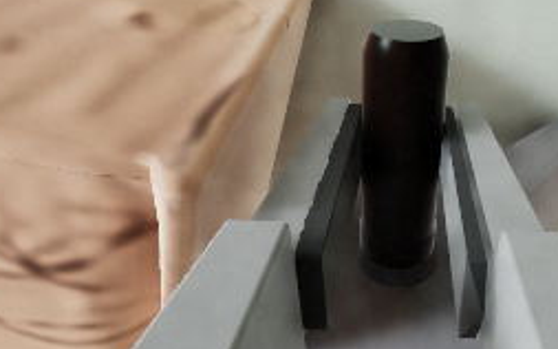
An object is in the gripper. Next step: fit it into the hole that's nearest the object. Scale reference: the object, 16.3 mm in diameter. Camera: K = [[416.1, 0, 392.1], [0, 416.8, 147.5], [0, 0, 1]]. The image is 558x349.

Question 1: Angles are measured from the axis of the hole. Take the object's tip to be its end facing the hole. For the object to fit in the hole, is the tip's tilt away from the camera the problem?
No
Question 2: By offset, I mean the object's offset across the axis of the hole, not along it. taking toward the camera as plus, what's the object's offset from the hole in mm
+3 mm
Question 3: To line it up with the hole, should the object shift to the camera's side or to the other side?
the other side
